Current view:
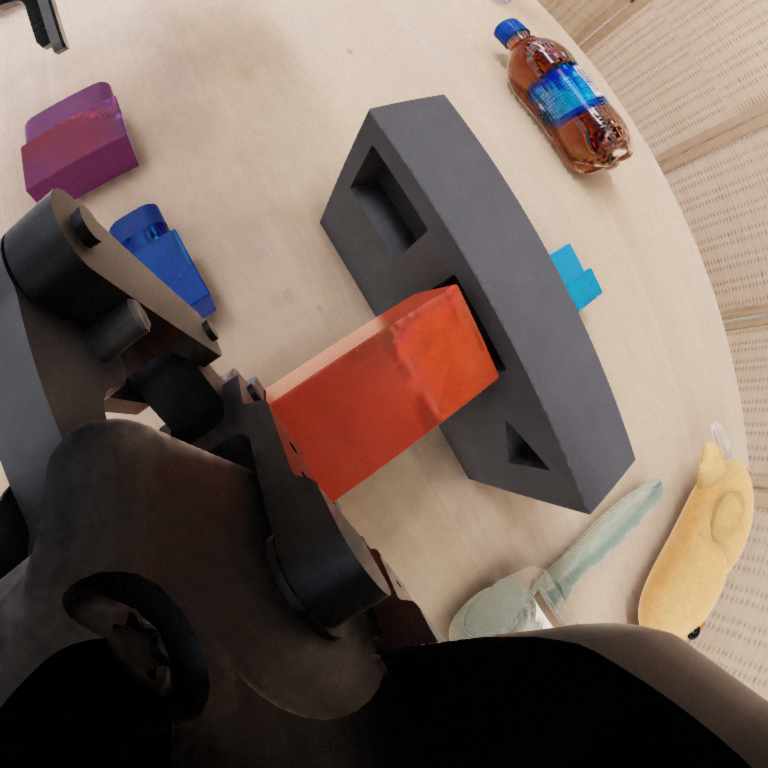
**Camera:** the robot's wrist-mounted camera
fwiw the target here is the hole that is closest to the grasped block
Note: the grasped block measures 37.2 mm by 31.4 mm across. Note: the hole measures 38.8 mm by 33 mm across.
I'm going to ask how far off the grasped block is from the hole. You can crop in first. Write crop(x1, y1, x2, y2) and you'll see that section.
crop(230, 200, 580, 550)
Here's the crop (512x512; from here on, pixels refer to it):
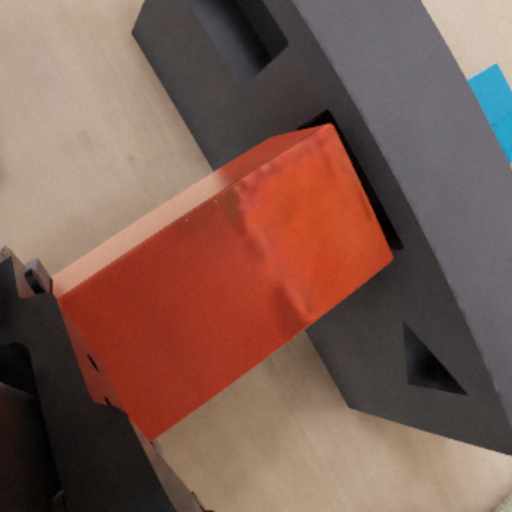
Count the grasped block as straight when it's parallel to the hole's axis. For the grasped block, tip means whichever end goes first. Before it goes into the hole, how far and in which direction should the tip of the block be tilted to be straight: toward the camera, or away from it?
3° away from the camera
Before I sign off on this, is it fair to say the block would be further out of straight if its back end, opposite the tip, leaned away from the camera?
Yes
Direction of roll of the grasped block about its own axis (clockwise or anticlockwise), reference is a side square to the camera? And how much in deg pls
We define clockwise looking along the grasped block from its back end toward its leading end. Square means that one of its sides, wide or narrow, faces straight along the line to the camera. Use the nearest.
Clockwise, 17 degrees
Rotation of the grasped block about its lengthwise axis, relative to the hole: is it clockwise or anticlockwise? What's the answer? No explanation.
Clockwise
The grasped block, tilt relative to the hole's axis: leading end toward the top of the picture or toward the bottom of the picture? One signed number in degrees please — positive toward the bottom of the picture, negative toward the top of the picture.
-2
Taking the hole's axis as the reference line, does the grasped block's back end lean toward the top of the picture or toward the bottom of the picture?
Down
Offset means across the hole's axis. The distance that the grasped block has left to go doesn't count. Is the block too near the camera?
Yes
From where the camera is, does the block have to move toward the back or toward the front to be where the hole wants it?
back
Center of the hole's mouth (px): (334, 191)
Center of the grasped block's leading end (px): (332, 192)
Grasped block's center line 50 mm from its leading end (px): (172, 302)
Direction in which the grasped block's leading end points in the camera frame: [0.80, -0.55, 0.25]
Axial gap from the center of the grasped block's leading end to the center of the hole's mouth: 2.3 mm
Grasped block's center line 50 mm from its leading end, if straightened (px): (170, 295)
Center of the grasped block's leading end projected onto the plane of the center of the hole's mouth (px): (338, 188)
